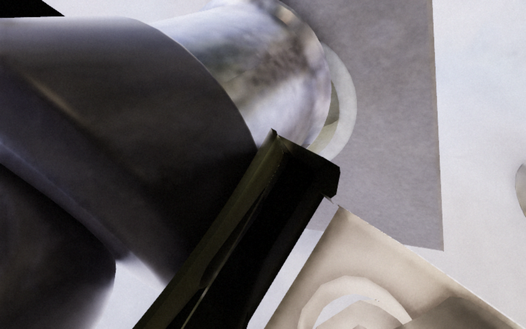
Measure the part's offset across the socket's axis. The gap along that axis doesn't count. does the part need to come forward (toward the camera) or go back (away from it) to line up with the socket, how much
back, 9.3 mm
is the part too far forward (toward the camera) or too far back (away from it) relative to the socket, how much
too far forward, 9.3 mm
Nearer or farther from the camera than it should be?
nearer
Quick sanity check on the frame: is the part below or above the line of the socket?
Above
